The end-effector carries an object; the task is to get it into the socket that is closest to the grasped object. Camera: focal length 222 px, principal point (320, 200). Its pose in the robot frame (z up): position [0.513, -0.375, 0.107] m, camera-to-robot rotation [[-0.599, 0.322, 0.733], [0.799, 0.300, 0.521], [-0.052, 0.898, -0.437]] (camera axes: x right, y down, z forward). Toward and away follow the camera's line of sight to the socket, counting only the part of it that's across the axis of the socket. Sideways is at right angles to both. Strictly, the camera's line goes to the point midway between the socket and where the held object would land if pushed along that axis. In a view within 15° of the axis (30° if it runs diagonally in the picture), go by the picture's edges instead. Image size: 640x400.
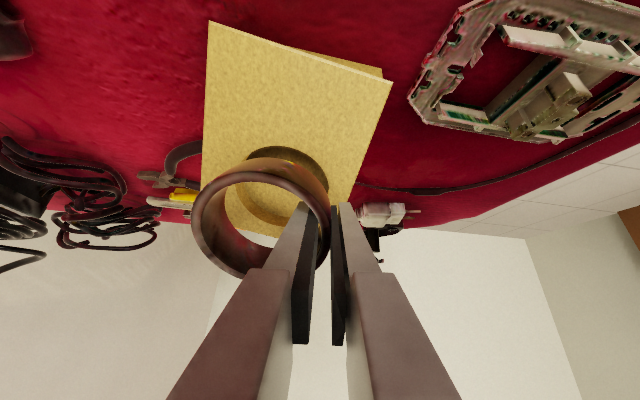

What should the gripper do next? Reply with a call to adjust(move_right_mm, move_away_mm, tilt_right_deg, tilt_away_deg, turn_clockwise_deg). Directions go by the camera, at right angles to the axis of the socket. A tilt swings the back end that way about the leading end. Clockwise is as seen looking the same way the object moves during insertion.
adjust(-0.5, 2.7, 1, 3, 0)
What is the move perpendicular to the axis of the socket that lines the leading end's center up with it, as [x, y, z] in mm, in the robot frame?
[2.3, -0.2, 1.3]
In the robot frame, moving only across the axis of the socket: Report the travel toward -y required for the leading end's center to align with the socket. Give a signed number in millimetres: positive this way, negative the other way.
0.2
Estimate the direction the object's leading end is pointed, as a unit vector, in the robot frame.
[0.52, 0.38, -0.76]
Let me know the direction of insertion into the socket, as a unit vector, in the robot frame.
[0.49, 0.37, -0.79]
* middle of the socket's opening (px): (282, 189)
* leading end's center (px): (273, 210)
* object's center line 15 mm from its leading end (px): (262, 230)
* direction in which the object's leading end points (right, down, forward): [0.03, -0.40, 0.92]
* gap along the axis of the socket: 25.0 mm
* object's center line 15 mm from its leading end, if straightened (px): (262, 232)
